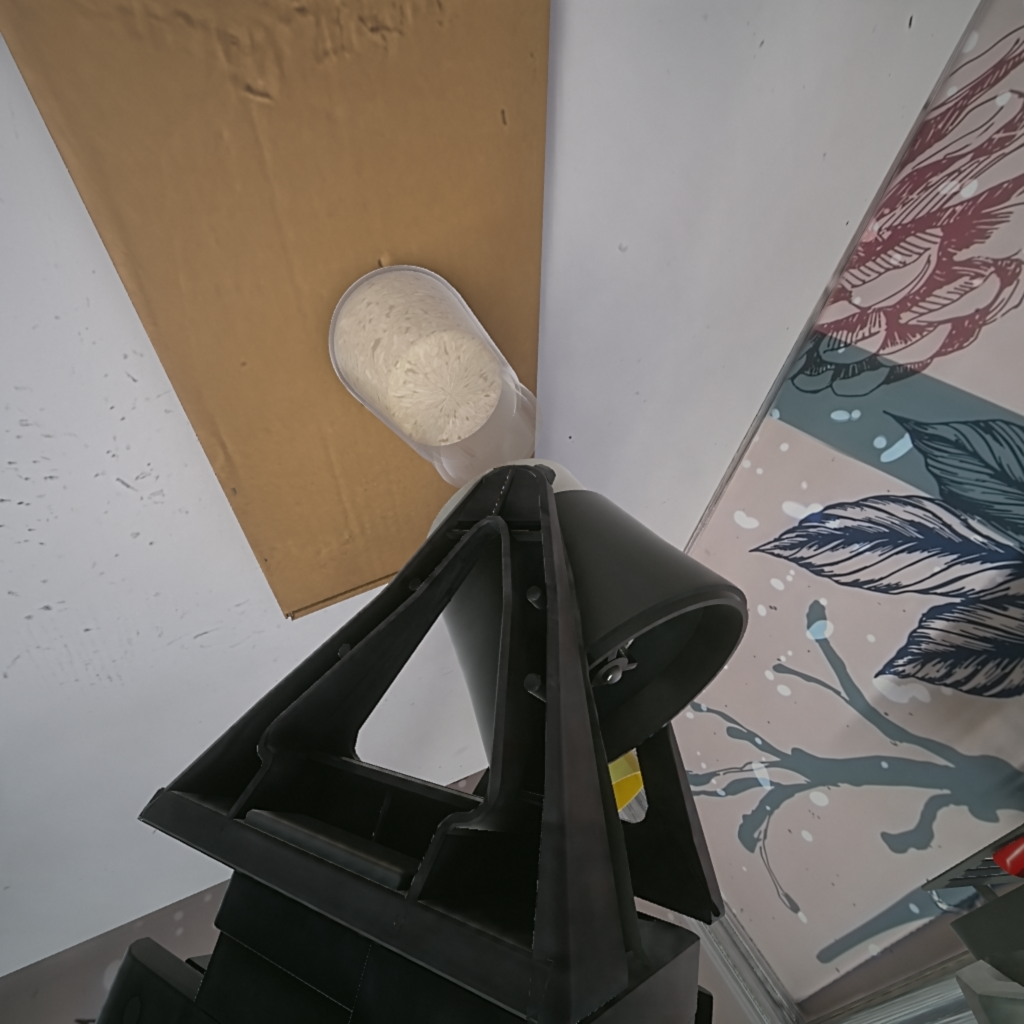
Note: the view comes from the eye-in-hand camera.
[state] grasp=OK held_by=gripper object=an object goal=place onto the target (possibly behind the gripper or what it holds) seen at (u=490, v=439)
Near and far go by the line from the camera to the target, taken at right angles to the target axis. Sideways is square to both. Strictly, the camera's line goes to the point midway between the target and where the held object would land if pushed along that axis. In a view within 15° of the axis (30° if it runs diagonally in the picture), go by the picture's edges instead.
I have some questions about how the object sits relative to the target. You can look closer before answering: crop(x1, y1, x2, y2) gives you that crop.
crop(200, 340, 750, 890)
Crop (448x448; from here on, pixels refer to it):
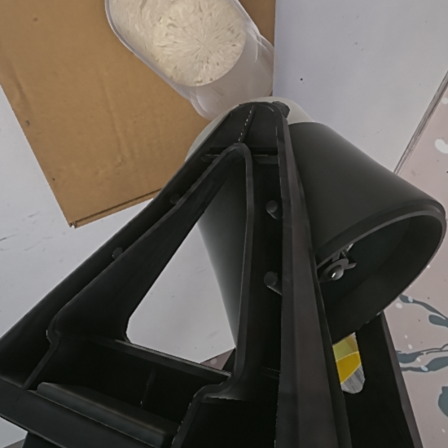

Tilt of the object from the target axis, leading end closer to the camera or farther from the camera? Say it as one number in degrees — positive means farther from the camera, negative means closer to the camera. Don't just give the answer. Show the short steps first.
If it were straight, the object would be seen about 51° from end-on
It's seen about 52° from end-on
Its rear end leans 52 - 51 = 1° farther from the camera, so its leading end points closer to the camera
Answer: -1
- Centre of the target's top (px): (236, 81)
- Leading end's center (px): (248, 155)
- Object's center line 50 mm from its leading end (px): (339, 277)
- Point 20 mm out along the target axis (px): (260, 108)
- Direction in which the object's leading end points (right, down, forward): [-0.48, -0.61, 0.64]
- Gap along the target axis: 38.9 mm
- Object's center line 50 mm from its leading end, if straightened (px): (340, 275)
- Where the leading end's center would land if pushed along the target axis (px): (201, 94)
